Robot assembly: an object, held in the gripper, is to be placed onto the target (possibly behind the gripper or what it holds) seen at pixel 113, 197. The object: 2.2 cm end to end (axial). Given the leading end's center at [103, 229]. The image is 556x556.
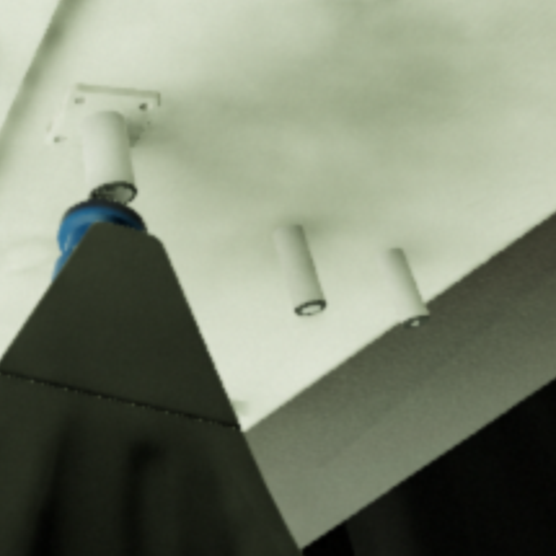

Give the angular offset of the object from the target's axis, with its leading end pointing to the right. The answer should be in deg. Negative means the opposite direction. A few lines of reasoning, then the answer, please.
Leading end at [103, 229]
10 mm back along its center line: [95, 280]
If it were straight, that would be at [111, 290]
The difference has a component of 14.4 px to the left
At about 6.62 px/mm, that's 14.4 / 6.62 = 2.2 mm
Its rear end leans asin(2.2 / 10) = 13° that way, so its leading end points to the right
So: 13
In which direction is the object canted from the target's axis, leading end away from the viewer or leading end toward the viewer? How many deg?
19 degrees away
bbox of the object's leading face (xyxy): [60, 196, 148, 260]
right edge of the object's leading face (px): [148, 229]
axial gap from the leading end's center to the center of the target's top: 6.7 mm
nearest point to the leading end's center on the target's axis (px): [118, 234]
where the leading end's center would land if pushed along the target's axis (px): [99, 191]
